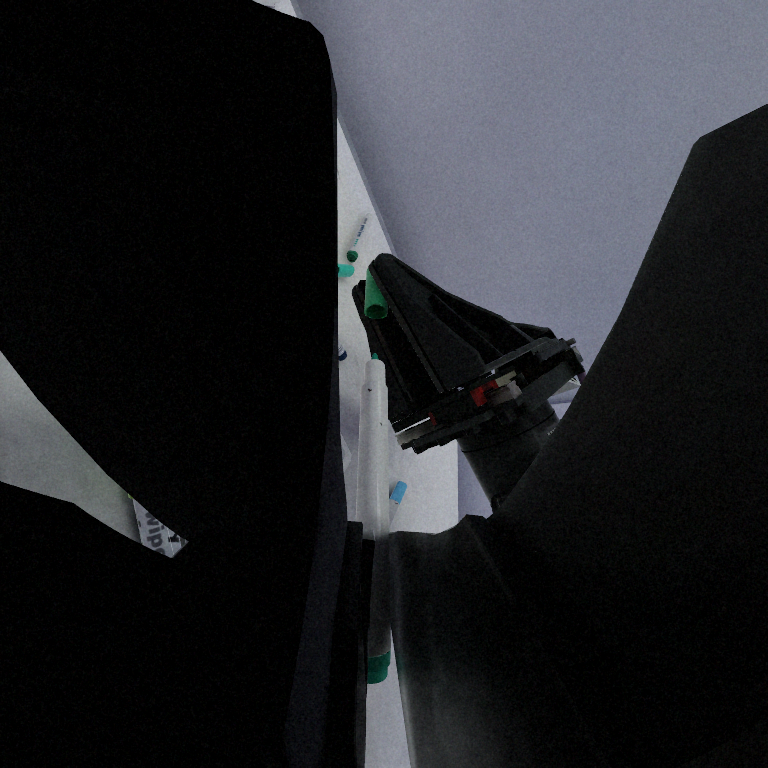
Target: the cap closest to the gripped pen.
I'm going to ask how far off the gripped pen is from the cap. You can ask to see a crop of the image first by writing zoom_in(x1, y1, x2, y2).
zoom_in(290, 250, 430, 390)
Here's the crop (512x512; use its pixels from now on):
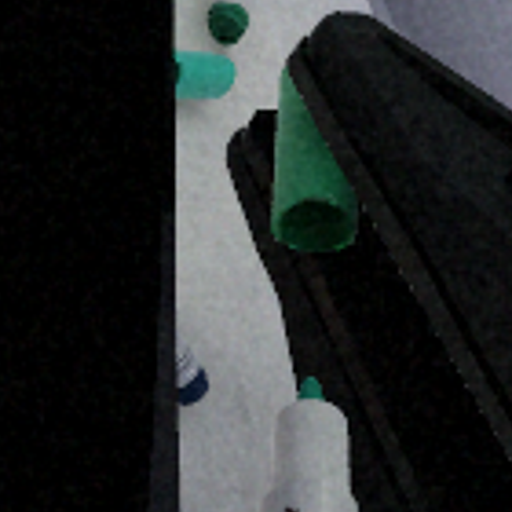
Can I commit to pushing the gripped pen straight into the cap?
Yes. It's lined up and straight, so slide it straight in.
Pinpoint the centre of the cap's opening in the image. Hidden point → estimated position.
[314, 226]
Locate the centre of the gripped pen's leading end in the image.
[311, 378]
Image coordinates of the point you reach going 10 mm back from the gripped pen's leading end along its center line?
[310, 443]
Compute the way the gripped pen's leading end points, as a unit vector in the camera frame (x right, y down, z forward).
[0.00, -0.87, 0.49]
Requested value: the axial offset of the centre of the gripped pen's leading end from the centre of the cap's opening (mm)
25.7
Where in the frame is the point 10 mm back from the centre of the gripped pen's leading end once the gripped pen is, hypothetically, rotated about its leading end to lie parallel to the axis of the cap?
[309, 444]
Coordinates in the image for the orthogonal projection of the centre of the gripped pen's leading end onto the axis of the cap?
[311, 377]
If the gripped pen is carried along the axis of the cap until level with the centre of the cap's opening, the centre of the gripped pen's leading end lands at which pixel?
[314, 227]
